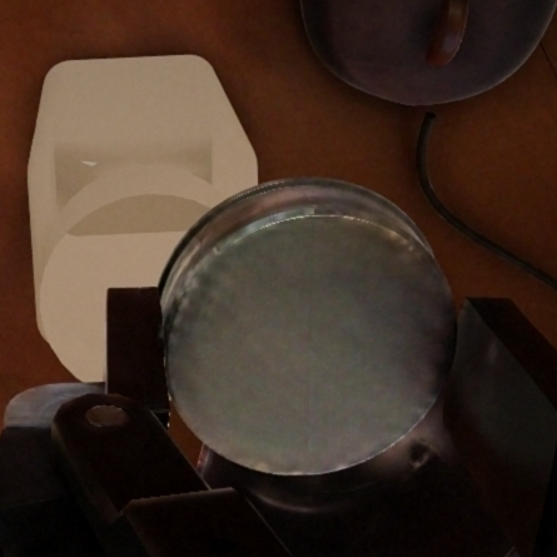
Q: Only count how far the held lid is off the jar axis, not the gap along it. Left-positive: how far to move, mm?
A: 21.4 mm
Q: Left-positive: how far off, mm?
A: -21.4 mm
